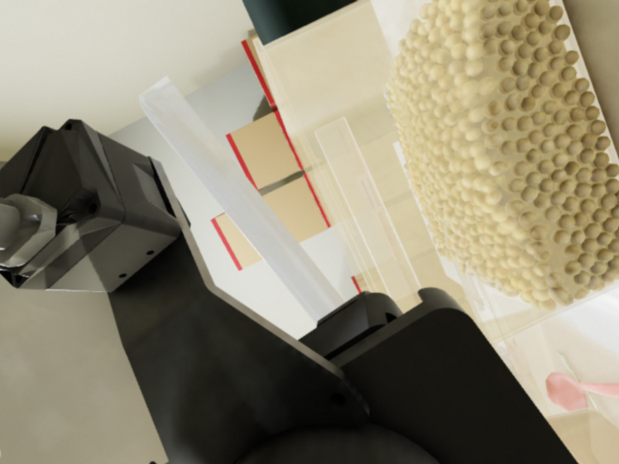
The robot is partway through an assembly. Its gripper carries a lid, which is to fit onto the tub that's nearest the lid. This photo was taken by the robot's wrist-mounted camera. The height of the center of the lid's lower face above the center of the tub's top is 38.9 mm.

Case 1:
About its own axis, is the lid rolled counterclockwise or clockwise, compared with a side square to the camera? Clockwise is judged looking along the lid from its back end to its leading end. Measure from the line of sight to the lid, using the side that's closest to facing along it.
Clockwise

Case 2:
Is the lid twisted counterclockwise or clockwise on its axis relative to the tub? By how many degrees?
Clockwise, 1 degree

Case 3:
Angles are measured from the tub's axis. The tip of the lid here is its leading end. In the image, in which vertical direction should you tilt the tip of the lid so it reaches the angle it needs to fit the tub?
Down

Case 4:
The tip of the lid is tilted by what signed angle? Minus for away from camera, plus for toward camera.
-6°

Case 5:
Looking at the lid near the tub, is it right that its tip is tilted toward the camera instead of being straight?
No

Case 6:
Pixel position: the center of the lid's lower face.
(289, 232)

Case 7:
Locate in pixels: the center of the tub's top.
(328, 216)

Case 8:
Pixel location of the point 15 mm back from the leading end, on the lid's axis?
(276, 242)

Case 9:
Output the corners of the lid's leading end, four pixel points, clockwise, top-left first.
(153, 58), (424, 402), (335, 291), (232, 160)

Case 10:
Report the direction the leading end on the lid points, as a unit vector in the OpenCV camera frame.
[0.78, -0.62, 0.04]

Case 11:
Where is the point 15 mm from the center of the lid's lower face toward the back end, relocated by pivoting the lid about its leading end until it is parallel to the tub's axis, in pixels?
(275, 239)

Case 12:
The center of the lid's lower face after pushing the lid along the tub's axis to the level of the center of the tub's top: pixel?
(327, 214)
